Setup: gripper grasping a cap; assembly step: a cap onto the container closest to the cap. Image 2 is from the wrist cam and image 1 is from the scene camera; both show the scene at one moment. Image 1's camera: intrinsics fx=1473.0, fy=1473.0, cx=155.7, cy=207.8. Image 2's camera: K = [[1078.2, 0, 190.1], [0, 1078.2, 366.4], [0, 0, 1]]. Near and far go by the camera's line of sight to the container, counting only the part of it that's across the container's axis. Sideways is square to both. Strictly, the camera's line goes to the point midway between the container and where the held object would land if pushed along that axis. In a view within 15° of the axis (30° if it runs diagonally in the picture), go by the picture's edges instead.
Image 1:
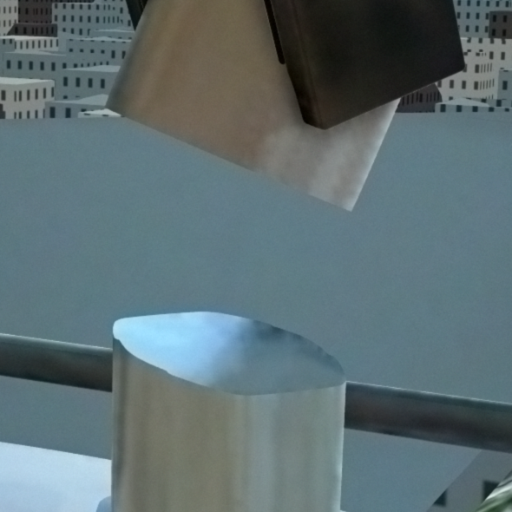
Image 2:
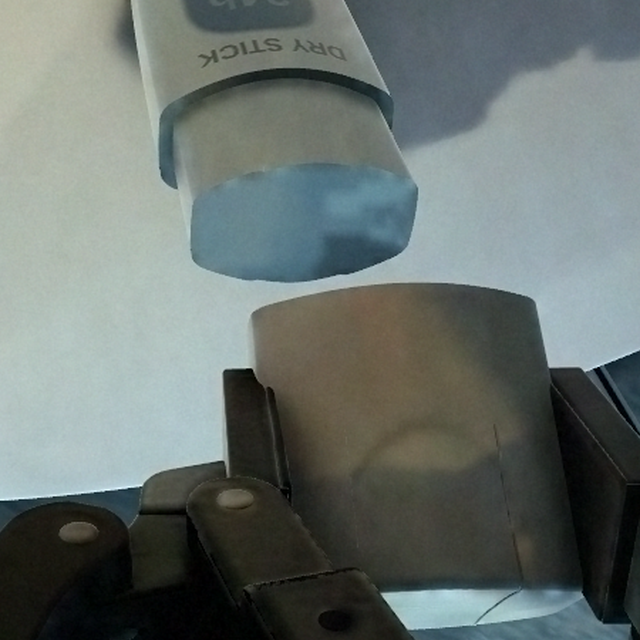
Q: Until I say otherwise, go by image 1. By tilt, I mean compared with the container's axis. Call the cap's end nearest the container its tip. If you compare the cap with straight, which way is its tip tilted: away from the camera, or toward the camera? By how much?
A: Toward the camera, 6 degrees
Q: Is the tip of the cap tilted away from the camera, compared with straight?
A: No
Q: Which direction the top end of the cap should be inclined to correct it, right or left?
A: It should be inclined to the left.
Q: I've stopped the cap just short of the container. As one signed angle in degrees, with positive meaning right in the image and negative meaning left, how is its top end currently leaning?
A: 21°
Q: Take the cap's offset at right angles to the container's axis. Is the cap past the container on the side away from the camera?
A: Yes
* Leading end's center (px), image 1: (219, 158)
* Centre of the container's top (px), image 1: (222, 346)
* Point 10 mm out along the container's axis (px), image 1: (224, 271)
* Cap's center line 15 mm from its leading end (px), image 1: (263, 55)
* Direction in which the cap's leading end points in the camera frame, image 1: [-0.39, 0.92, 0.07]
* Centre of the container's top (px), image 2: (304, 225)
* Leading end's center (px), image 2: (386, 326)
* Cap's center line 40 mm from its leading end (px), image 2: (415, 574)
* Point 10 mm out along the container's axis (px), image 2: (315, 261)
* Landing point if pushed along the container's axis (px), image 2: (352, 237)
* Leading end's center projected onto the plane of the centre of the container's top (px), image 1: (215, 328)
